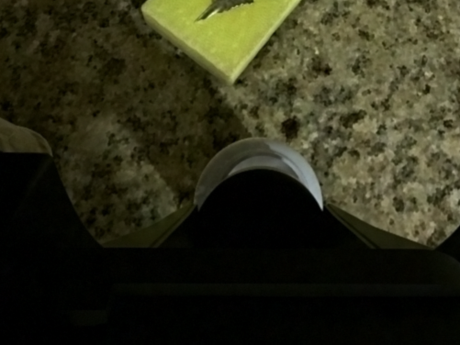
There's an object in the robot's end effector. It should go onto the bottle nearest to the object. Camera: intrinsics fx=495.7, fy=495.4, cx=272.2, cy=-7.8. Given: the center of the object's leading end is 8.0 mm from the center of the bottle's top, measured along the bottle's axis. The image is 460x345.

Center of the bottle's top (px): (262, 199)
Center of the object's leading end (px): (260, 231)
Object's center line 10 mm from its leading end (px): (260, 239)
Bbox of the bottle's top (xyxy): [216, 152, 308, 252]
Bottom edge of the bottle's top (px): (262, 252)
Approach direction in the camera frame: [-0.08, 0.43, 0.90]
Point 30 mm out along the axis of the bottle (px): (269, 193)
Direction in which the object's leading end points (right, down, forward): [-0.02, 0.24, 0.97]
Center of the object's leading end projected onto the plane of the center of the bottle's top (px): (259, 231)
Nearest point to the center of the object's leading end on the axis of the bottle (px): (264, 198)
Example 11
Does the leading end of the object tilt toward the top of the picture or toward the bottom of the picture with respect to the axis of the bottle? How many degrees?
Up, 12°
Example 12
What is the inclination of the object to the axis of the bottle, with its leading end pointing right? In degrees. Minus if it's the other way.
4
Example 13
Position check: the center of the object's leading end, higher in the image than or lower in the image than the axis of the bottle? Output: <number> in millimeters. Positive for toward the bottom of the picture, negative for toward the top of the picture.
9.9
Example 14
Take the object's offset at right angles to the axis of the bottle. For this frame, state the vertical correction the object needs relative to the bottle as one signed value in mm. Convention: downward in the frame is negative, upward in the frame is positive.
+9.9 mm
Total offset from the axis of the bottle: 10.0 mm
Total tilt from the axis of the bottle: 12°
